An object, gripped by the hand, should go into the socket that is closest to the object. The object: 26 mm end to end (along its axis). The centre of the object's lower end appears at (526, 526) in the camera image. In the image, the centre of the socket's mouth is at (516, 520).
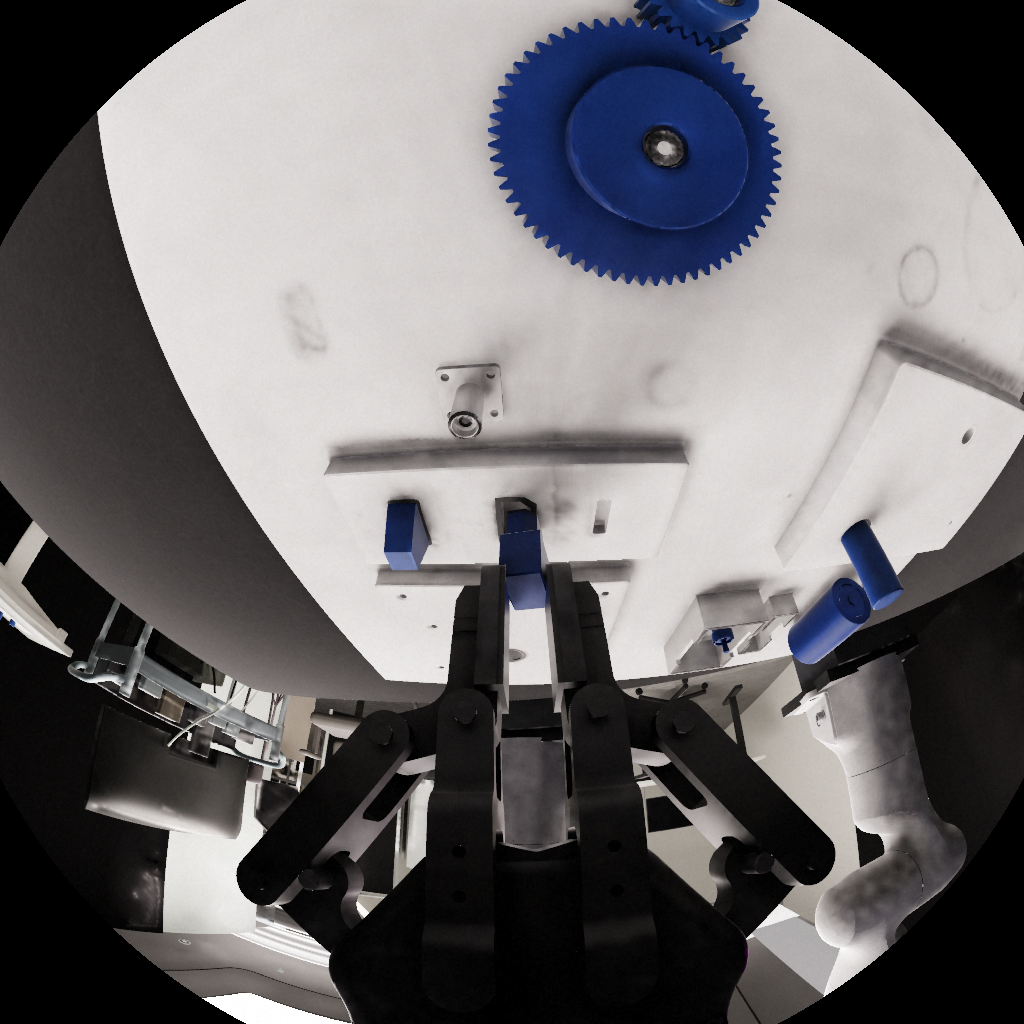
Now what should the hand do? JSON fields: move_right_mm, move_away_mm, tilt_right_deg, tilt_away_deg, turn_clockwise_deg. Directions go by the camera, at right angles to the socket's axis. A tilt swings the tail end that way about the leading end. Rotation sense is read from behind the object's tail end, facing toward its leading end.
{"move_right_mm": -3.3, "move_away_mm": -0.6, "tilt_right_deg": 0, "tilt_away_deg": -1, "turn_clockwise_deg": 0}
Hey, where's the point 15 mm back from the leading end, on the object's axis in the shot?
(526, 563)
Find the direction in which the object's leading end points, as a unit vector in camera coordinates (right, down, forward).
[0.02, -0.74, 0.67]
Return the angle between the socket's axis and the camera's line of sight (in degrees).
48°
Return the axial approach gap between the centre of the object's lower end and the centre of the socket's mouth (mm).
2.1 mm
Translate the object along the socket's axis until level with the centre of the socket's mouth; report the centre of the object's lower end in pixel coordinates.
(526, 521)
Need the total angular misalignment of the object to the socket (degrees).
1°
